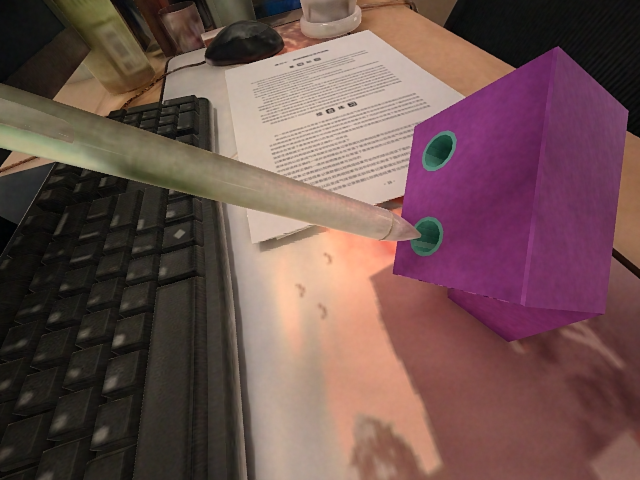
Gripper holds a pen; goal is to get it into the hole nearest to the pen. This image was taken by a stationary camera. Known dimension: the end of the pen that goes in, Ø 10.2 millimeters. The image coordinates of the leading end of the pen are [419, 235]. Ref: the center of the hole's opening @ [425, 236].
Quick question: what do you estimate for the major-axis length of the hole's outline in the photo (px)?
33
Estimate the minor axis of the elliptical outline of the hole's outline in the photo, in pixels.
26
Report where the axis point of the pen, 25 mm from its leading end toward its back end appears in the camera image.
[363, 219]
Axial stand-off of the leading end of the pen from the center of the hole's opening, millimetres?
2.6 mm
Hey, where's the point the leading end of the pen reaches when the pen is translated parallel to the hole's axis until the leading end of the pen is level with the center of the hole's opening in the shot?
[425, 236]
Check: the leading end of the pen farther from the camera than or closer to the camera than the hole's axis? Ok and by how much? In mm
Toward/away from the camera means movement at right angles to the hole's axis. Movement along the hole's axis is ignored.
0.1 mm farther
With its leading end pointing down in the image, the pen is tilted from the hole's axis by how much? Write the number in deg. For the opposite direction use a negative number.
2
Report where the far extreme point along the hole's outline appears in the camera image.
[413, 233]
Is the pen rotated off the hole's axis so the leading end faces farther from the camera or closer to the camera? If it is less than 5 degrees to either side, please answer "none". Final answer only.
none
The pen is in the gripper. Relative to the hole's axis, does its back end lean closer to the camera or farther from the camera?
Closer
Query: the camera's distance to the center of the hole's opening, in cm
9.1 cm
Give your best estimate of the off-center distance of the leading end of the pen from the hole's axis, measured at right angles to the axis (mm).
0.2
